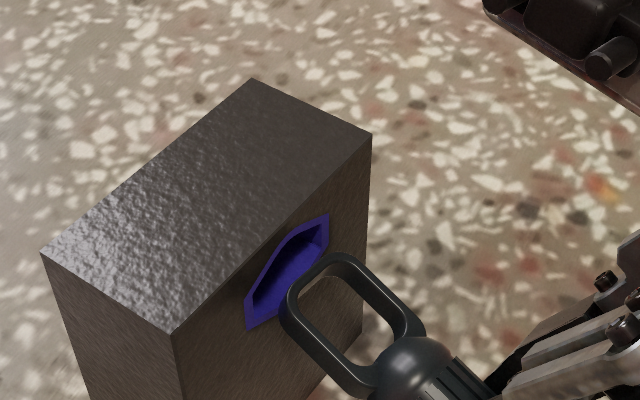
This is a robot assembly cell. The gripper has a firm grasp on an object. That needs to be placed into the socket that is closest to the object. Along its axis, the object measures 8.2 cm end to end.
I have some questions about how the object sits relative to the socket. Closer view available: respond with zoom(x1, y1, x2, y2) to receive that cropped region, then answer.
zoom(190, 70, 520, 400)
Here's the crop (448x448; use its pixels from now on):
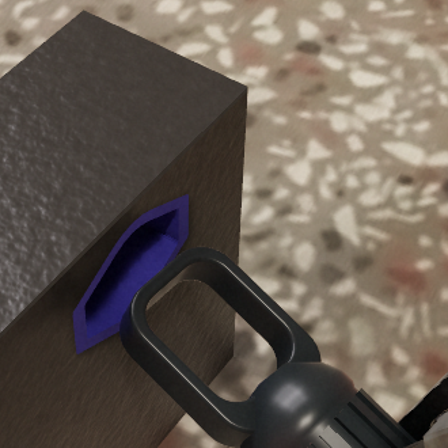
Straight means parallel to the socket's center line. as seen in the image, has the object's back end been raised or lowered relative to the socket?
it's been lowered.
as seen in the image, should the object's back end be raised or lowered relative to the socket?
it should be raised.
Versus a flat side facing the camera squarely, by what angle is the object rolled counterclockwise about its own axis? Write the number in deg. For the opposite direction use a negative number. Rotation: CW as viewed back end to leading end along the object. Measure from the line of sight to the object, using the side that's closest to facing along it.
-30
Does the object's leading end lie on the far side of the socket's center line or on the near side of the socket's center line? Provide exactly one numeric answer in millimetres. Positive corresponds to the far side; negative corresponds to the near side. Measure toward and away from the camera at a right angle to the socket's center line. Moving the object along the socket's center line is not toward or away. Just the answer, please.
+0.2
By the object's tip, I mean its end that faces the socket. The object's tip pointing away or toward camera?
toward
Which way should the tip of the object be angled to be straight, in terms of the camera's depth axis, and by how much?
Away from the camera, 14°
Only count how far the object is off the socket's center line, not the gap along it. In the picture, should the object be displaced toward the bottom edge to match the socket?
Yes
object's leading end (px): [154, 280]
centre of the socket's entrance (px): [134, 272]
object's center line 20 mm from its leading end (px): [223, 348]
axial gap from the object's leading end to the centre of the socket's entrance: 4.8 mm
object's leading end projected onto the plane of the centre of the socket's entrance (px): [135, 269]
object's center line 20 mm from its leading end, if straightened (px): [234, 325]
